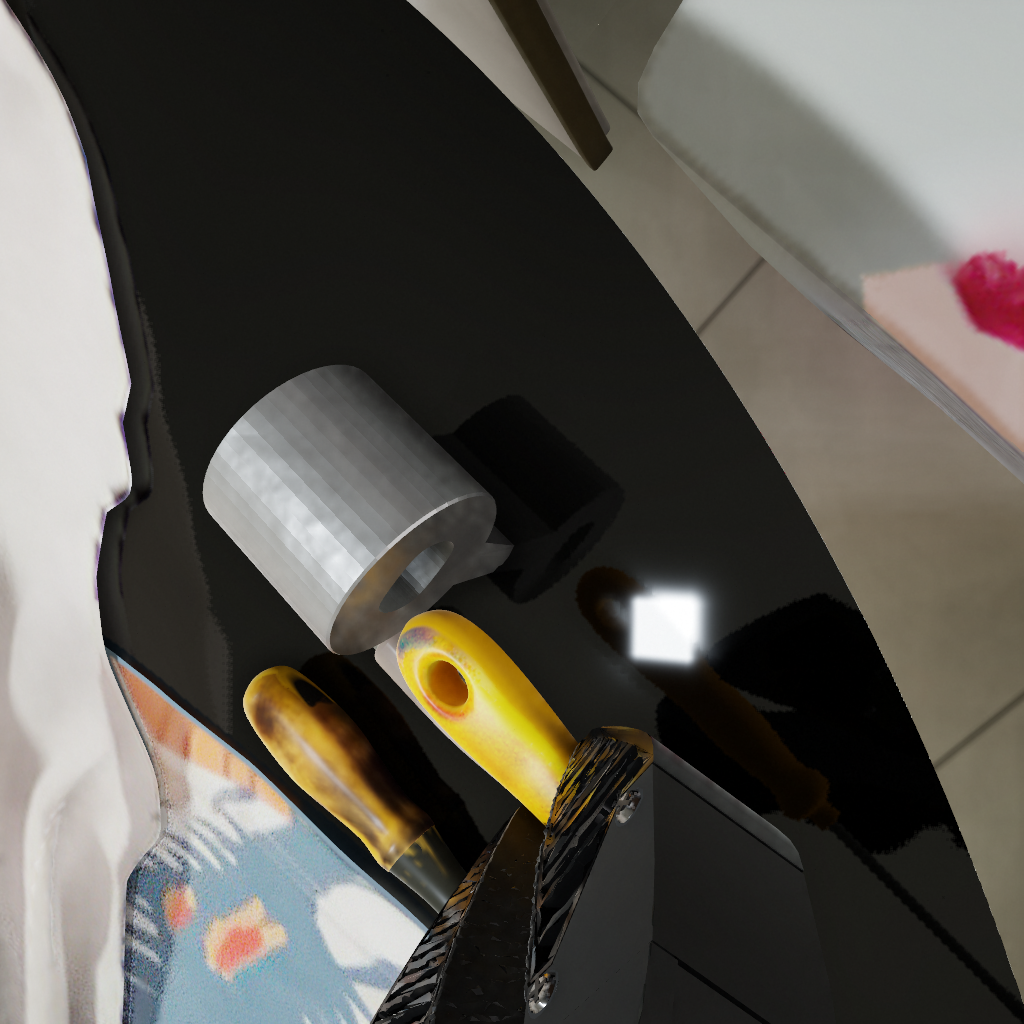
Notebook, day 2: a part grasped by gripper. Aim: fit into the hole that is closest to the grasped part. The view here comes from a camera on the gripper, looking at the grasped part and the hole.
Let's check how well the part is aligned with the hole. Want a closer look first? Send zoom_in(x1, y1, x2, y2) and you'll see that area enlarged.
zoom_in(190, 500, 540, 850)
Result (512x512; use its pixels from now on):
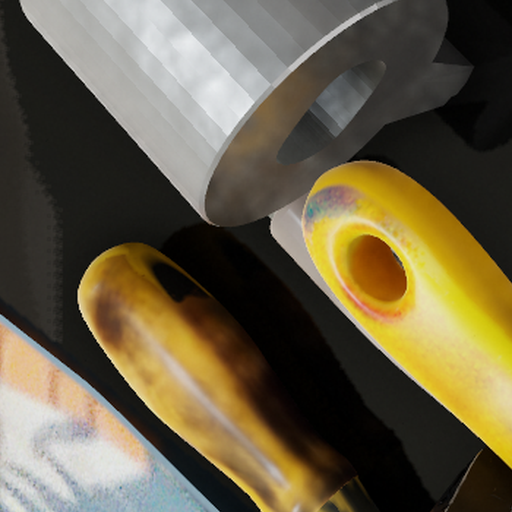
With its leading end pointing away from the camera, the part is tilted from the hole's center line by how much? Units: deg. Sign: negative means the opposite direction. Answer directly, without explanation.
-1
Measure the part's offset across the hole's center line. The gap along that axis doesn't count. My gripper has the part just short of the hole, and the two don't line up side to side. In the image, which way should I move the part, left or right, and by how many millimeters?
Right, 7.2 mm
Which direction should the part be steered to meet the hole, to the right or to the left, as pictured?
It should be steered to the right.
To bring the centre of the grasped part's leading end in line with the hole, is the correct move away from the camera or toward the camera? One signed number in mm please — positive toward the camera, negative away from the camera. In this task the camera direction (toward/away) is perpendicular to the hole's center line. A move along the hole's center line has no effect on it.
-3.0
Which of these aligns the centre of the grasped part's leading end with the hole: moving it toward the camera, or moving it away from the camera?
Away
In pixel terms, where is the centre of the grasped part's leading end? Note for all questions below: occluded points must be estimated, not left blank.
(321, 175)
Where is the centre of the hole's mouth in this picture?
(331, 113)
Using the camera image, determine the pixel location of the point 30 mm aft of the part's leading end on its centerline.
(465, 333)
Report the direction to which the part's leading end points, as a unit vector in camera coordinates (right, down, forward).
[-0.68, -0.68, 0.29]
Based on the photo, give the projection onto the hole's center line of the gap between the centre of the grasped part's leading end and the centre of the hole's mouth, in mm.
6.8 mm
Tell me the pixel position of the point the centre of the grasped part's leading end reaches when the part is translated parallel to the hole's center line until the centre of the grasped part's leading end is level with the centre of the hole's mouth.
(290, 142)
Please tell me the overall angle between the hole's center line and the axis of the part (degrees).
1°
